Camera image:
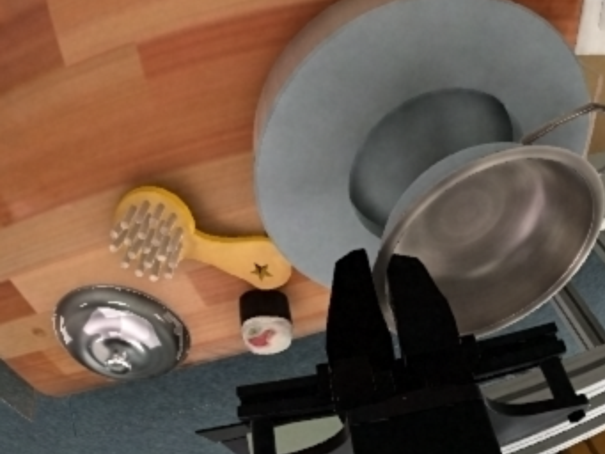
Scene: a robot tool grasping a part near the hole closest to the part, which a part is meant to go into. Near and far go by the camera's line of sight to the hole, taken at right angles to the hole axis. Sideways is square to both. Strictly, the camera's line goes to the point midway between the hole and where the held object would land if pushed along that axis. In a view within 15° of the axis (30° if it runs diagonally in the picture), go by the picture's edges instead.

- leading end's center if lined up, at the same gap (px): (455, 195)
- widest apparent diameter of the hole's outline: 188 px
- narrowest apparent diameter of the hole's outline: 144 px
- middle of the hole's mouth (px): (442, 175)
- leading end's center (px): (465, 212)
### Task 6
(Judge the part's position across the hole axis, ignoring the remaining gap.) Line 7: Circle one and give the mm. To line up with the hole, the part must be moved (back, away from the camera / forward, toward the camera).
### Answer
Forward, toward the camera, 11 mm
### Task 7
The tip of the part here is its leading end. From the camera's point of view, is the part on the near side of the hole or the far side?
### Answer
The far side.
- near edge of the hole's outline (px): (396, 106)
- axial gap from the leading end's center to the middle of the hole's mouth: 14 mm
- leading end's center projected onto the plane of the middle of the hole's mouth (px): (452, 192)
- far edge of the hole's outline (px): (476, 227)
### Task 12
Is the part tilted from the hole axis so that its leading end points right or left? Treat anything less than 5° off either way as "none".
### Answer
none
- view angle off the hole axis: 41.0°
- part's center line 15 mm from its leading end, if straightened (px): (481, 236)
